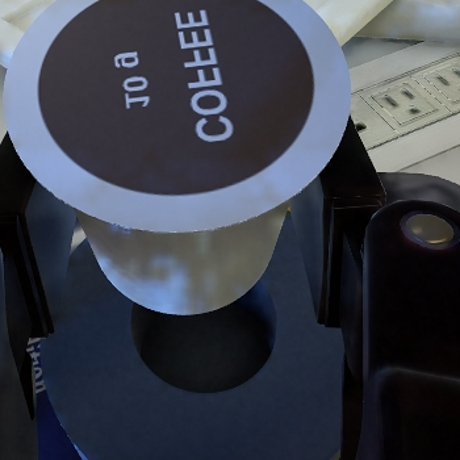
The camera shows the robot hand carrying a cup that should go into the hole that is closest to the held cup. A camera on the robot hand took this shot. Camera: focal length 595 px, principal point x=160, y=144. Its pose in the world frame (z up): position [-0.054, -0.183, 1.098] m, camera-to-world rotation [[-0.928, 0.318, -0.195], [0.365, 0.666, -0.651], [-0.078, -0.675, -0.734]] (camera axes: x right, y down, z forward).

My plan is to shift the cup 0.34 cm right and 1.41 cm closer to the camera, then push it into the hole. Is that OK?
No. That move goes the wrong way. Tilt the cup's back end 8.4° farther from the camera, pivoting on its leading end. Shift the cup 0.34 cm right and 1.41 cm farther from the camera. Then guide it straight in.
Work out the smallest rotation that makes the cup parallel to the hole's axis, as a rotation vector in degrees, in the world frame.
[8, -2, 0]
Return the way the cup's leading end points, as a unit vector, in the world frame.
[-0.04, -0.14, -0.99]
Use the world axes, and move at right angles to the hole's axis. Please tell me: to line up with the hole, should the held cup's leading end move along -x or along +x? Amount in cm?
-x, 0.80 cm
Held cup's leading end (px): x=183, y=225
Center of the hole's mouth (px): x=203, y=318
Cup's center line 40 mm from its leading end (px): x=175, y=104
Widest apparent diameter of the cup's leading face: 183 px
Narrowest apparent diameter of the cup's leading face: 167 px
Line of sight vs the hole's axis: 26.3°
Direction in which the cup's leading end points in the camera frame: [0.06, 0.56, 0.83]
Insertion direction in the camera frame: [0.08, 0.67, 0.73]
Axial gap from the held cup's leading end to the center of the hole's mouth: 7.00 cm
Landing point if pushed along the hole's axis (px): x=195, y=364
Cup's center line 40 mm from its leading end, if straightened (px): x=170, y=76
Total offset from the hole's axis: 1.45 cm
